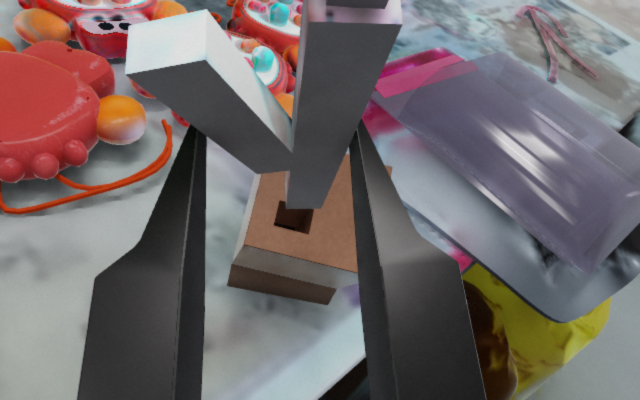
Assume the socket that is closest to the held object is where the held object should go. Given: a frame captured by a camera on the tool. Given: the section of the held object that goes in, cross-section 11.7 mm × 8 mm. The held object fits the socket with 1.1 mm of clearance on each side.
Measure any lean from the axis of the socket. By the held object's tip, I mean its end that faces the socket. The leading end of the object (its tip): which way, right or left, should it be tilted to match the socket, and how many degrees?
Left, 9°
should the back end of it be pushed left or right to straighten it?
right
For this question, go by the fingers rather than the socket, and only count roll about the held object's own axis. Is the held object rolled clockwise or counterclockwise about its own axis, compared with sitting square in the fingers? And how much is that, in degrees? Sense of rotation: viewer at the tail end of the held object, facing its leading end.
1° clockwise
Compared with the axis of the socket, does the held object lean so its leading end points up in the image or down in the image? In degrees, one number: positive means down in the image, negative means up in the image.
-1
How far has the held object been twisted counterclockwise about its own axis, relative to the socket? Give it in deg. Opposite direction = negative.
14
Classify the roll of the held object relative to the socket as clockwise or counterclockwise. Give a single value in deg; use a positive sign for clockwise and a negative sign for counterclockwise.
-14
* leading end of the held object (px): (303, 196)
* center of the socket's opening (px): (294, 217)
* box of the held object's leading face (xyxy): [285, 184, 321, 209]
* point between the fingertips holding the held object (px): (277, 116)
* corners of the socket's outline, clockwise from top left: (279, 200), (314, 209), (308, 234), (273, 225)
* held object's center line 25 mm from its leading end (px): (311, 171)
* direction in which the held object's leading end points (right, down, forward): [-0.12, 0.25, 0.96]
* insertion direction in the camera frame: [-0.27, 0.27, 0.93]
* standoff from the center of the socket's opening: 32.0 mm
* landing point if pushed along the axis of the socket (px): (283, 219)
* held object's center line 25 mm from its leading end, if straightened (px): (325, 170)
